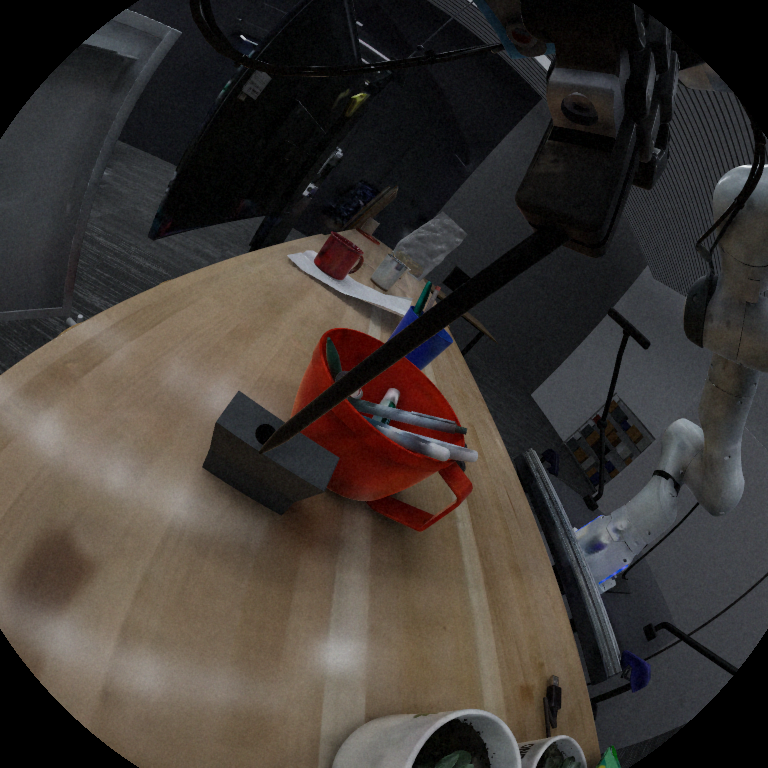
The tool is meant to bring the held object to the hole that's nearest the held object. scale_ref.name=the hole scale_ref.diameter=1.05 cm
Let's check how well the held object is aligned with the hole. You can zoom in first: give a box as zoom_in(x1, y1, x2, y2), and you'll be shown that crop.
zoom_in(220, 410, 320, 510)
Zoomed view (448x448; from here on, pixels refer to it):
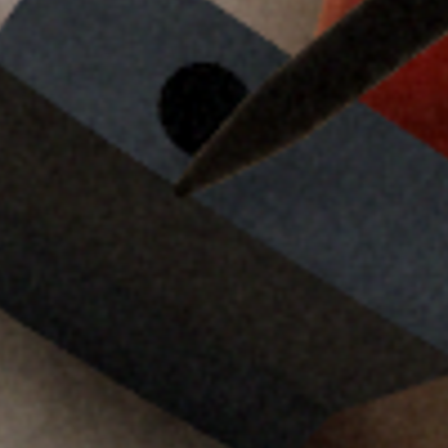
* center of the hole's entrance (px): [207, 110]
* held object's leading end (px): [180, 190]
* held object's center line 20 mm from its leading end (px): [275, 116]
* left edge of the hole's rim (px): [158, 98]
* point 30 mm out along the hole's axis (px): [286, 9]
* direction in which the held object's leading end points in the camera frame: [-0.70, 0.48, 0.52]
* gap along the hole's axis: 2.4 mm
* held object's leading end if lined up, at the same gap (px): [212, 104]
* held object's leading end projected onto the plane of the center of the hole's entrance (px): [175, 196]
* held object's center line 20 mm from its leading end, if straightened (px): [226, 135]
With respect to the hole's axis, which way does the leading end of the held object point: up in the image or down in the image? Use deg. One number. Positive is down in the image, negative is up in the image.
9
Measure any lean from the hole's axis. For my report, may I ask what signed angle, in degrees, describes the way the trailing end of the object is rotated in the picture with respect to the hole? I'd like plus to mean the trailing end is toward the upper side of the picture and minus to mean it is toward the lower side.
+9°
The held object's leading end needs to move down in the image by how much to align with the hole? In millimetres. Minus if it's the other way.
-9.7
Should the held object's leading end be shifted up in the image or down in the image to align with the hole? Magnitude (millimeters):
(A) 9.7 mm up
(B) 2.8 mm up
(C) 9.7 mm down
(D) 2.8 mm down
A
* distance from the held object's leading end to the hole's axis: 9.9 mm
